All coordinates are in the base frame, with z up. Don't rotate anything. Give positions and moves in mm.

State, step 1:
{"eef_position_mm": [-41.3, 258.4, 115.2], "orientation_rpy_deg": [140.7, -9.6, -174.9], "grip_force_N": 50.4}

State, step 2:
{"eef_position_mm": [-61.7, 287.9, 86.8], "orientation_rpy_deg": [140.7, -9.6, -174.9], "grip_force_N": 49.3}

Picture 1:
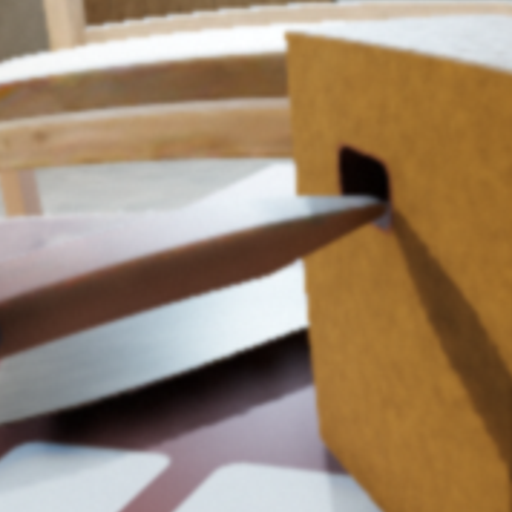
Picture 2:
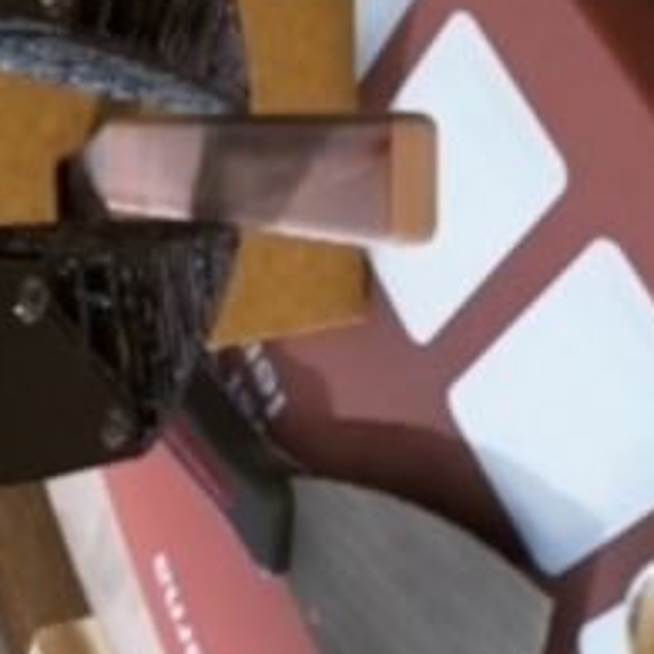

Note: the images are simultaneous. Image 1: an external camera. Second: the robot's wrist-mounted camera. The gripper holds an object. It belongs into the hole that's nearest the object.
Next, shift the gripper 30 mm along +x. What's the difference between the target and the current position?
[30.0, 0.0, 0.0]

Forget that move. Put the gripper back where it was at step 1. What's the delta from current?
[20.4, -29.5, 28.4]
